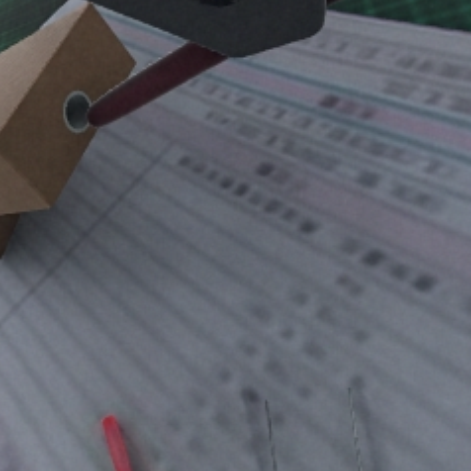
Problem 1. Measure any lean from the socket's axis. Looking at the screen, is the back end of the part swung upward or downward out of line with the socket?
upward

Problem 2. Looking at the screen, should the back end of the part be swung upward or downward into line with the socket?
downward

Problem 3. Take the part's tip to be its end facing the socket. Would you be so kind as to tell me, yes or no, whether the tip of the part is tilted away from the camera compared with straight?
Yes

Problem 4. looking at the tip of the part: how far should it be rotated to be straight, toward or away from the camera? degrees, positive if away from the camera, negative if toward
-8°

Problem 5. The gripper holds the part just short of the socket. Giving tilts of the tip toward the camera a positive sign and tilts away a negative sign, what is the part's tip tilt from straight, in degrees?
-8°

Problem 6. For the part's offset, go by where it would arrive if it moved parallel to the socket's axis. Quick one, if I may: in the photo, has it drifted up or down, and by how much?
Down, 3 mm
